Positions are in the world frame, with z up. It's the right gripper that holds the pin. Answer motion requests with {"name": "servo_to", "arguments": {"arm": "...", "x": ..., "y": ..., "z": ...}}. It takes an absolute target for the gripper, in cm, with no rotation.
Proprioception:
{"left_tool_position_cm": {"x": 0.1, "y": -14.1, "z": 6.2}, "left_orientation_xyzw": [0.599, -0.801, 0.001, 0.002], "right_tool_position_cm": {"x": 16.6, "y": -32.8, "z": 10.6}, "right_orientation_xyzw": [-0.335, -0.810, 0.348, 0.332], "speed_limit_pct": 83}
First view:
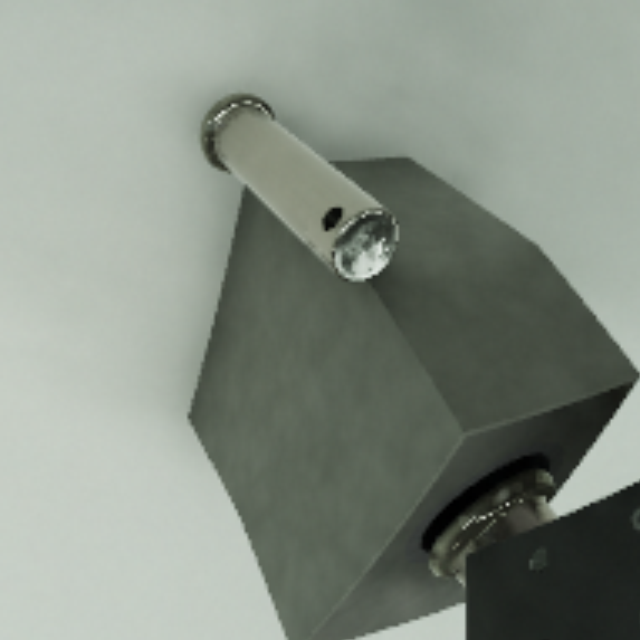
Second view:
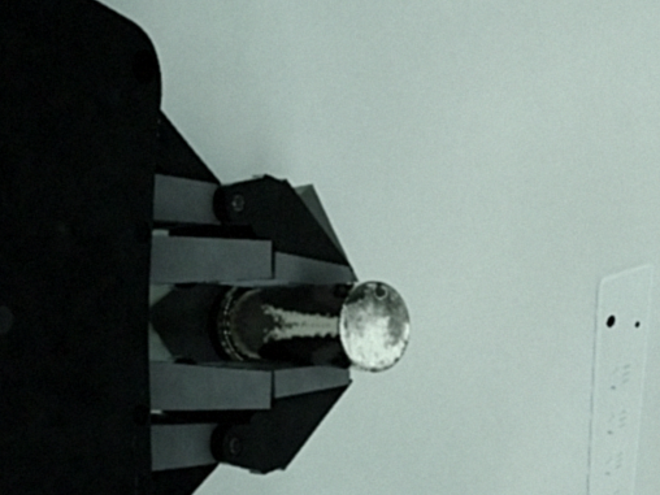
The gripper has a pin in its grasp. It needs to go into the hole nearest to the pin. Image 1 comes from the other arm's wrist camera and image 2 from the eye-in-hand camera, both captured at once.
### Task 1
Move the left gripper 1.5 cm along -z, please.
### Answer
{"name": "servo_to", "arguments": {"arm": "left", "x": 0.1, "y": -14.1, "z": 4.7}}
